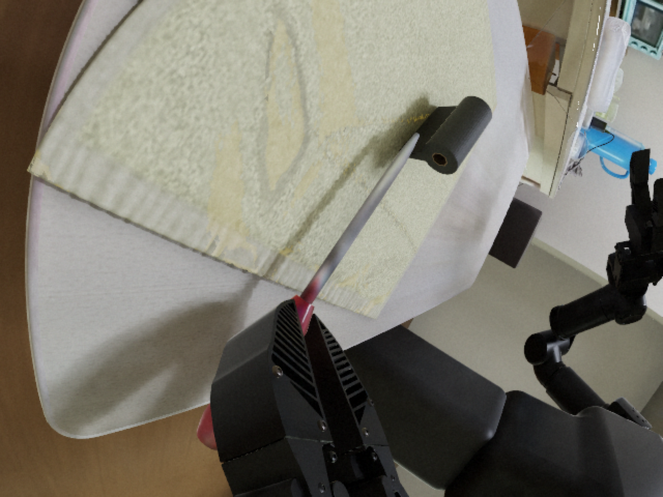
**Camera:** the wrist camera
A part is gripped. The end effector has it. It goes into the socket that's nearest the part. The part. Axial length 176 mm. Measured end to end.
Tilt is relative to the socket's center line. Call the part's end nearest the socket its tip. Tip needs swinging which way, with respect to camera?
Away from the camera.
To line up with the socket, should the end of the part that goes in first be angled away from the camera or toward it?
away
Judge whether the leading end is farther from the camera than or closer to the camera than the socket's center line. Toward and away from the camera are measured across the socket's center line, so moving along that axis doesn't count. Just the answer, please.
Closer
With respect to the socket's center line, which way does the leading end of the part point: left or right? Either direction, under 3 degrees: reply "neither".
Left
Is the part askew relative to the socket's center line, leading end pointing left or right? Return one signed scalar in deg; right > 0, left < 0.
-5
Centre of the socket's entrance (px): (439, 159)
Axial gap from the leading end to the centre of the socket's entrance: 2 mm
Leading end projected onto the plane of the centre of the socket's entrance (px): (420, 131)
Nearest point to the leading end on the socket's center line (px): (437, 162)
